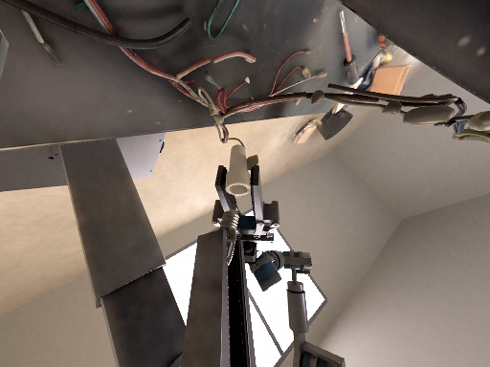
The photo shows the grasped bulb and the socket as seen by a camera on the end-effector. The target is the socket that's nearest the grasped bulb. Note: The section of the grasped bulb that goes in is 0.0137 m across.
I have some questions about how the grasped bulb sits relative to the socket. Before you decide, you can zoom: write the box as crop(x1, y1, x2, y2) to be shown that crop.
crop(180, 160, 280, 260)
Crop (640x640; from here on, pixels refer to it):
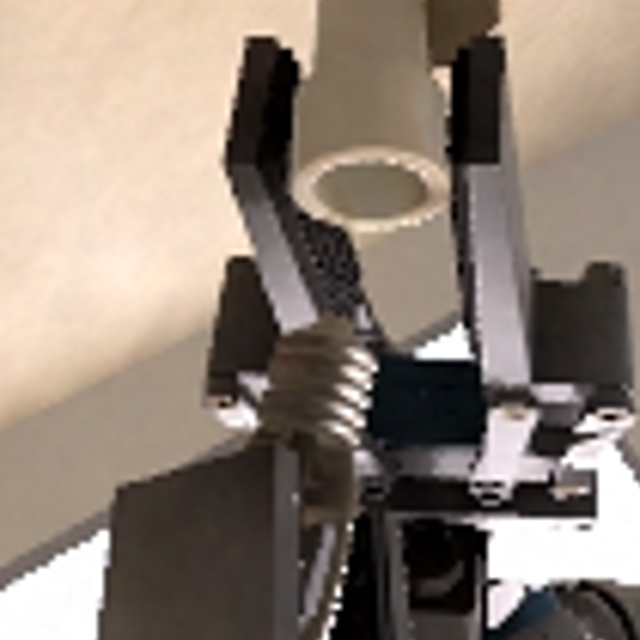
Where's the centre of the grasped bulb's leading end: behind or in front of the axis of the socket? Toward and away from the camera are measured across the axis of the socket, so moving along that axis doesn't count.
behind
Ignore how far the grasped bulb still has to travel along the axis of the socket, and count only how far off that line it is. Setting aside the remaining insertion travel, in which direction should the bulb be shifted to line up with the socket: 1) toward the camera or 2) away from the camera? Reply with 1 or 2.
1
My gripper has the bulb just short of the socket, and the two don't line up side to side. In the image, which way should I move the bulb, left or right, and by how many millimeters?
Right, 4.2 mm
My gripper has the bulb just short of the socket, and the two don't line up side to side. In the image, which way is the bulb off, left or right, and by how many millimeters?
Left, 4.2 mm
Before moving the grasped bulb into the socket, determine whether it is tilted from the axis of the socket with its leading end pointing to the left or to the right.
right
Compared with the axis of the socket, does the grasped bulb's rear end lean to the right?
no
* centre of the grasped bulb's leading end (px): [336, 317]
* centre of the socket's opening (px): [370, 192]
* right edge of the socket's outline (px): [427, 193]
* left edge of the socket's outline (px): [312, 192]
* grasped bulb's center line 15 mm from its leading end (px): [307, 427]
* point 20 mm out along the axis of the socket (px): [369, 333]
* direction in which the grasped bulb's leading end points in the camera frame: [0.21, -0.85, 0.49]
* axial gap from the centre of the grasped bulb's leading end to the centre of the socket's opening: 13.6 mm
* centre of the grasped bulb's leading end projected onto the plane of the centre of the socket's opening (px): [338, 229]
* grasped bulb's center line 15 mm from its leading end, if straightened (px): [334, 428]
